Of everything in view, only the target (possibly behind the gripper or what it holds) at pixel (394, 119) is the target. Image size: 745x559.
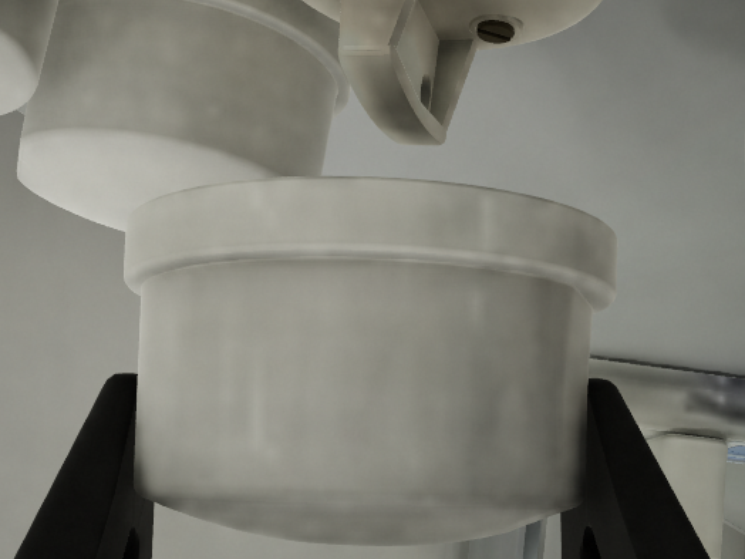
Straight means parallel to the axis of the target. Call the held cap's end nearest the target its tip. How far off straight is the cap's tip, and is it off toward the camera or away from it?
4.6°, toward the camera

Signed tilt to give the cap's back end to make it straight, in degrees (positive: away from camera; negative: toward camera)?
-4.6°

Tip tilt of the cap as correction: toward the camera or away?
As correction, the tip should be tilted 4.6° away from the camera.

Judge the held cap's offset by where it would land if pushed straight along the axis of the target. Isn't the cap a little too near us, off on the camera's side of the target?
Yes

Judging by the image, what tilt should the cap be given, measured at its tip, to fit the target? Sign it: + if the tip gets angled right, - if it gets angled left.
5.5°

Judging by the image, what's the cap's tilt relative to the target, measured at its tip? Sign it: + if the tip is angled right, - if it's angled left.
-5.5°

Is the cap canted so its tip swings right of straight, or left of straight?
Left
